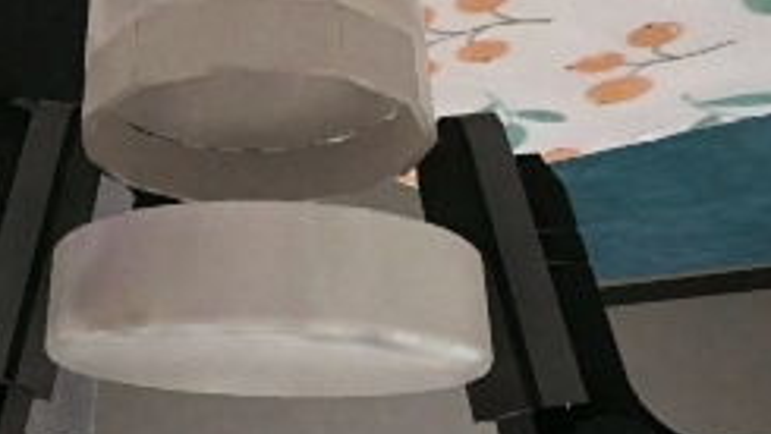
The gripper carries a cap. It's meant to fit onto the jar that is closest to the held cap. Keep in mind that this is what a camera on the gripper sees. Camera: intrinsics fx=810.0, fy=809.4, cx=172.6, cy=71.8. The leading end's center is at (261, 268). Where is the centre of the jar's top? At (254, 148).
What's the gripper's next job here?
Move the cap 3.4 mm nearer to the camera. Then slide it straight on.

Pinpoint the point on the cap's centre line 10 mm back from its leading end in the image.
(262, 346)

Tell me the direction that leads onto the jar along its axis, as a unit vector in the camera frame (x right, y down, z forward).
[0.03, -0.88, 0.48]

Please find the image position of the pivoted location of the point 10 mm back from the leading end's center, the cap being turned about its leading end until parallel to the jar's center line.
(263, 346)

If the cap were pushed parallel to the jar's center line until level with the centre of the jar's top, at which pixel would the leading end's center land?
(259, 158)
